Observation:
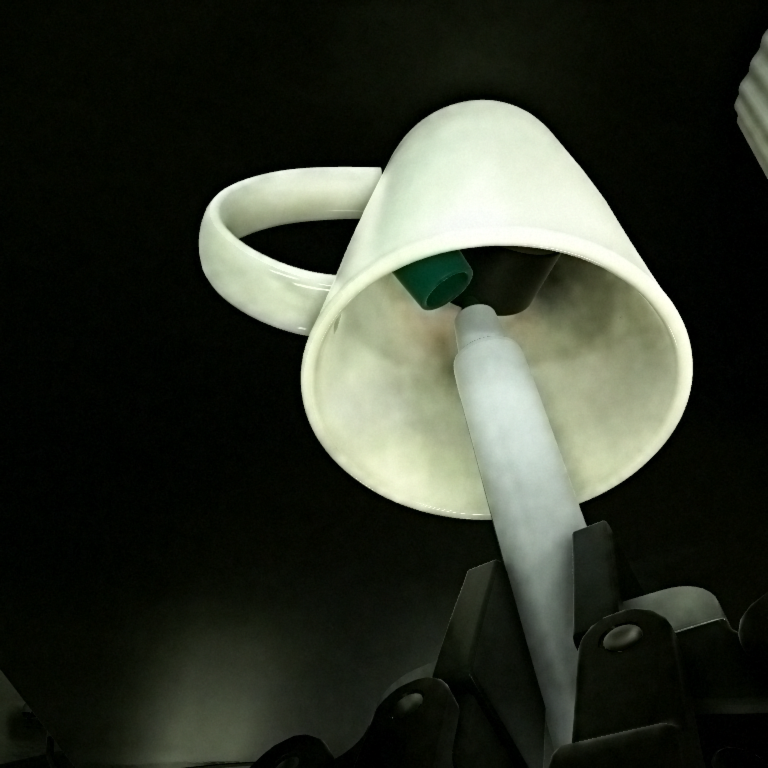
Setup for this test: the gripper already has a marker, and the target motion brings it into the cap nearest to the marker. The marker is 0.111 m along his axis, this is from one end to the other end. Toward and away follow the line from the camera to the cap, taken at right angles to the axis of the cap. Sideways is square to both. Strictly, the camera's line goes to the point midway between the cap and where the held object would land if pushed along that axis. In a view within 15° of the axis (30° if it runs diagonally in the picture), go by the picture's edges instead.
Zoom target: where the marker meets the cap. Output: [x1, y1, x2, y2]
[390, 240, 600, 450]
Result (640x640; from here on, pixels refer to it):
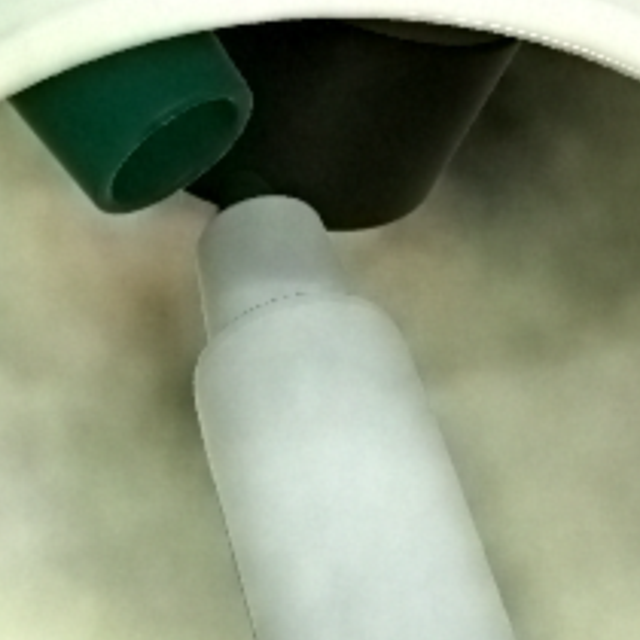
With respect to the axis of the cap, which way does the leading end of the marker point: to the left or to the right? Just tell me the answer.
right
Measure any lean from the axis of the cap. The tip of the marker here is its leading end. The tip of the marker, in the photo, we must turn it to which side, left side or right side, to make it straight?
left
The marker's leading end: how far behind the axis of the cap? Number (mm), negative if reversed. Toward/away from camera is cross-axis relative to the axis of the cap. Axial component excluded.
+5.6
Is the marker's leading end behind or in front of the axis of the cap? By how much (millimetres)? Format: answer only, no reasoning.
behind, 5.6 mm
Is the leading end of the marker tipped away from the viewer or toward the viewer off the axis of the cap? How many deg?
away, 25°
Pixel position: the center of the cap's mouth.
[176, 153]
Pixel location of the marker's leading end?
[239, 182]
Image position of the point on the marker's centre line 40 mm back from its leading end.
[354, 552]
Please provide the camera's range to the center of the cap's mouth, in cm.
17.4 cm
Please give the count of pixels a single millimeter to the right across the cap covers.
11.8
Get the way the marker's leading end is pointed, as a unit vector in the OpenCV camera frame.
[-0.14, -0.77, 0.62]
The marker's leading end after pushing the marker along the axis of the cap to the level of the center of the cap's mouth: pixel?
[218, 152]
